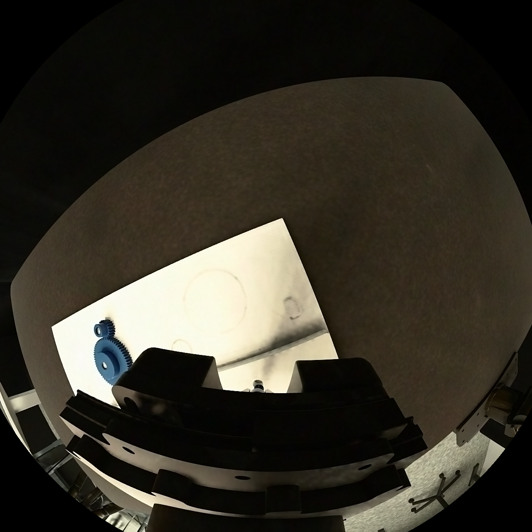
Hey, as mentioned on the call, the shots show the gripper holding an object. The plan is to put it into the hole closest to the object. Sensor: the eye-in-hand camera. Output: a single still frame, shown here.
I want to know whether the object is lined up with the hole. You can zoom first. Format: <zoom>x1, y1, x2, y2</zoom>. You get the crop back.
<zoom>200, 340, 300, 440</zoom>
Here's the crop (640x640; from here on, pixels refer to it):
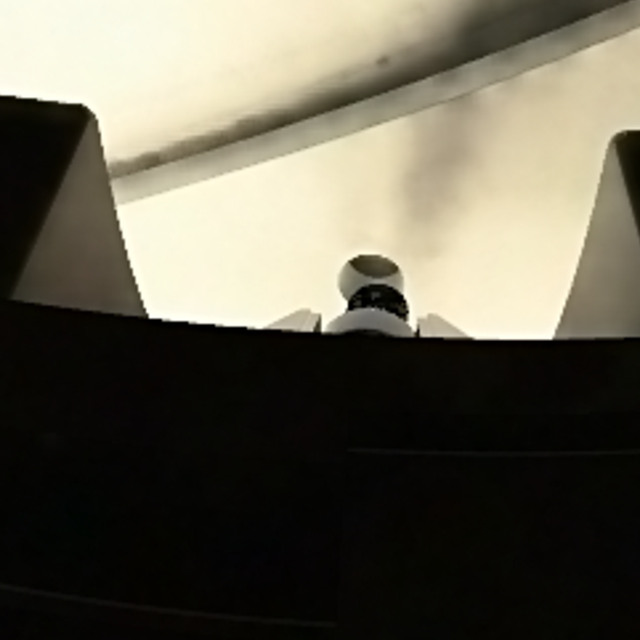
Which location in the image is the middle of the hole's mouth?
[371, 283]
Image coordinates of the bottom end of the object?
[377, 310]
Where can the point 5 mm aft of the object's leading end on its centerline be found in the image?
[375, 322]
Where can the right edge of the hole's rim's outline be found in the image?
[403, 288]
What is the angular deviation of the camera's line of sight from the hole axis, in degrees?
27
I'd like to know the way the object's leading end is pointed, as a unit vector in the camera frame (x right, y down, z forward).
[0.03, 0.26, 0.97]
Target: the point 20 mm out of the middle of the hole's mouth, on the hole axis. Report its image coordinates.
[359, 349]
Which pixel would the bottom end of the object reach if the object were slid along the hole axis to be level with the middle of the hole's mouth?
[384, 271]
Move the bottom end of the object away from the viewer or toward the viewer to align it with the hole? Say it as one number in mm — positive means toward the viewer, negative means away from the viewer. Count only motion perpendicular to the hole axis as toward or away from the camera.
-2.3
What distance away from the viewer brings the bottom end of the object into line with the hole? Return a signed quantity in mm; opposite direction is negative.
2.3
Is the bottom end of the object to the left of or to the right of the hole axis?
right
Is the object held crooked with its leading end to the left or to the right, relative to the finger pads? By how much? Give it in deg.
3° right
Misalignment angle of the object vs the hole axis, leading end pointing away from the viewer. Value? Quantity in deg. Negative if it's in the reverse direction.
9
